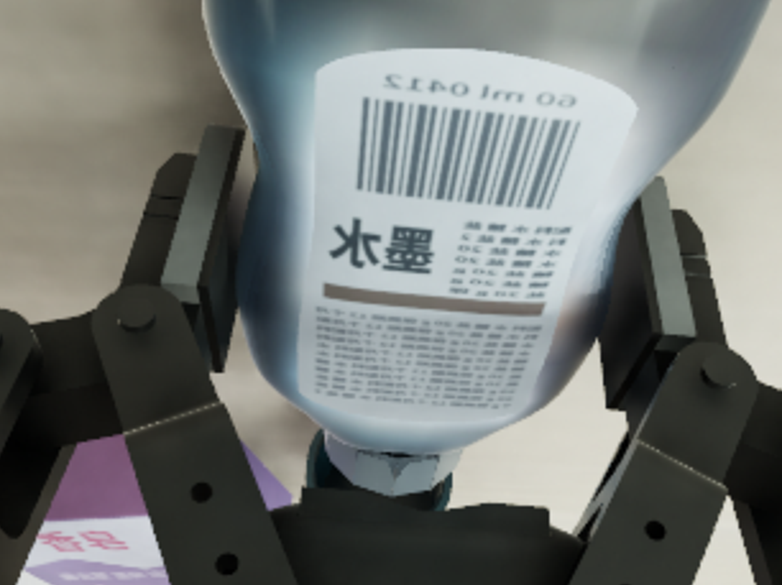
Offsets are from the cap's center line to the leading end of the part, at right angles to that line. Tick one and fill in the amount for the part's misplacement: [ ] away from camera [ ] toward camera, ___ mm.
Toward camera, 1.6 mm
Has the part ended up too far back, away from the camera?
No
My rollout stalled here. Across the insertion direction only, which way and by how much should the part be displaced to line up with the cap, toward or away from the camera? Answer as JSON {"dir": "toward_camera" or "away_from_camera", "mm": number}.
{"dir": "away_from_camera", "mm": 1.6}
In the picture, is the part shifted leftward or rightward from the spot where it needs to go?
It's shifted rightward.
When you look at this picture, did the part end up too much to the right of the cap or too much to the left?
right
